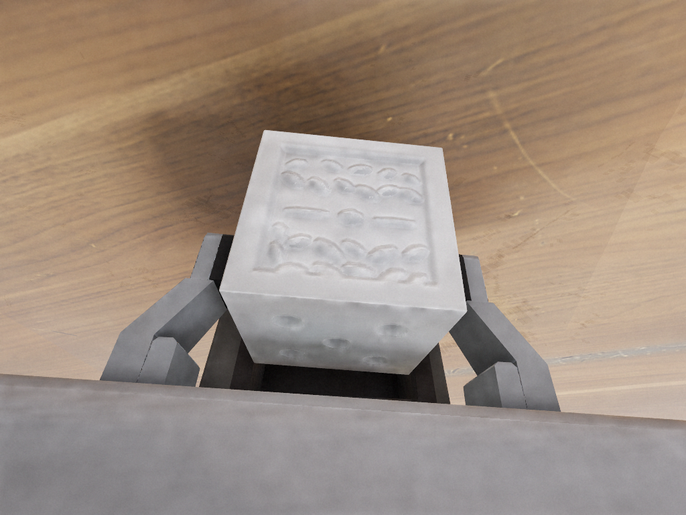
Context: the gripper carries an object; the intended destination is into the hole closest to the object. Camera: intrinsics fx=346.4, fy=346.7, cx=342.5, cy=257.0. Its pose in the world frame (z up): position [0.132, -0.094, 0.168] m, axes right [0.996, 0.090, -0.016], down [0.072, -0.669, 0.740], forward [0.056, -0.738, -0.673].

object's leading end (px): [336, 298]
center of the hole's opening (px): [336, 321]
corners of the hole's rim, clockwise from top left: [273, 261], [401, 270], [418, 399], [248, 391]
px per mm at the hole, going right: 2.5
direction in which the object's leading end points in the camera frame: [-0.08, 0.54, 0.84]
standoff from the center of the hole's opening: 11.8 mm
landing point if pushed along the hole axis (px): [334, 315]
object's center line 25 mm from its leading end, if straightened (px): [342, 254]

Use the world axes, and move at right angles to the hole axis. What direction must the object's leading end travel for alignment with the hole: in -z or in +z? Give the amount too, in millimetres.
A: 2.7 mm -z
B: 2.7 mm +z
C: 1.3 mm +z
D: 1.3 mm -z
B

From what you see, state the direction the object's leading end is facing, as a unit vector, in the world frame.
[0.01, -0.99, -0.16]

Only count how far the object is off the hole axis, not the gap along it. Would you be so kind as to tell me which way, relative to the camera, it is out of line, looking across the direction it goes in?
Away from the camera

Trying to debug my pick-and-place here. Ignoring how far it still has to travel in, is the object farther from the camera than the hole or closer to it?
Farther

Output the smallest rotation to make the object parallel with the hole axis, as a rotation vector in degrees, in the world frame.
[-9, 0, -1]

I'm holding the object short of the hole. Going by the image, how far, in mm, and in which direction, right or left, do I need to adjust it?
1.2 mm, right

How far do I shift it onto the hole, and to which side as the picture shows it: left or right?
1.2 mm to the right

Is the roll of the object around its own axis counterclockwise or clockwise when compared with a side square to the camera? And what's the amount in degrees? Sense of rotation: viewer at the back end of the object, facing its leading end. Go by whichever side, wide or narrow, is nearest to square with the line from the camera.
4 degrees counterclockwise

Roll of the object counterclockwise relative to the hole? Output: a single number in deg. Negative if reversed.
-2

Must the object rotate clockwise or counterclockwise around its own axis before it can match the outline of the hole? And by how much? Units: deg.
2 degrees counterclockwise

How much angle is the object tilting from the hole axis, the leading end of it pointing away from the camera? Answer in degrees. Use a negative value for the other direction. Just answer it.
9

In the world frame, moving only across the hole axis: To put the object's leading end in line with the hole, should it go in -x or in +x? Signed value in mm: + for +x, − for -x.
1.0
